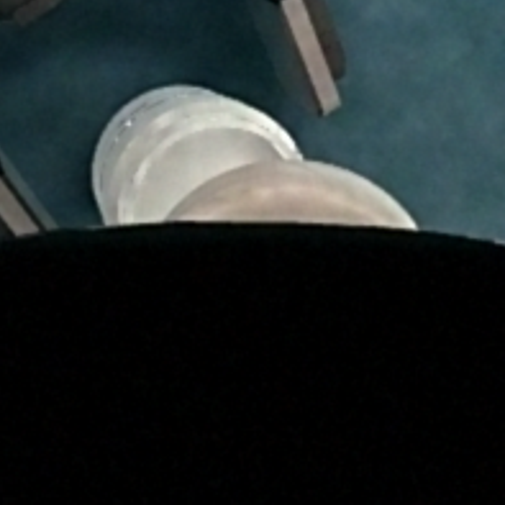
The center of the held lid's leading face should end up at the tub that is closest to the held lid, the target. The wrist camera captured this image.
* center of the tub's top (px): [221, 215]
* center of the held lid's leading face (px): [287, 303]
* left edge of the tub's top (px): [123, 223]
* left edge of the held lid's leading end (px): [139, 298]
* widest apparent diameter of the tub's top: 196 px
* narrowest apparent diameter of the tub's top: 180 px
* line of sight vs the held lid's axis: 25°
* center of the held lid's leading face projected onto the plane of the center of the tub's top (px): [231, 241]
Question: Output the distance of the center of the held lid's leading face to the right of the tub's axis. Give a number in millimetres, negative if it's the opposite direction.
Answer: 2
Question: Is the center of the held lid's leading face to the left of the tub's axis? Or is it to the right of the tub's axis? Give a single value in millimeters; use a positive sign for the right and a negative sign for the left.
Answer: 2
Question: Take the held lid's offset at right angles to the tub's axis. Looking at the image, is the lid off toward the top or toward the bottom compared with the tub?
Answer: It's off toward the bottom of the image.
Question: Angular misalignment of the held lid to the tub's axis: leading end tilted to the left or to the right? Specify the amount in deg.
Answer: 19° right
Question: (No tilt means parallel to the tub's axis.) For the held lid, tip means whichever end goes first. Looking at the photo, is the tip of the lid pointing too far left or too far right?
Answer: It's pointing too far right.
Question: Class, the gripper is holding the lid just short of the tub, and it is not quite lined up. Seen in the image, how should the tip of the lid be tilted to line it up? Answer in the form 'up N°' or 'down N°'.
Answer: down 4°
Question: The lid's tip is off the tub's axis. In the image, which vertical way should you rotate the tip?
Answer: Down
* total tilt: 19°
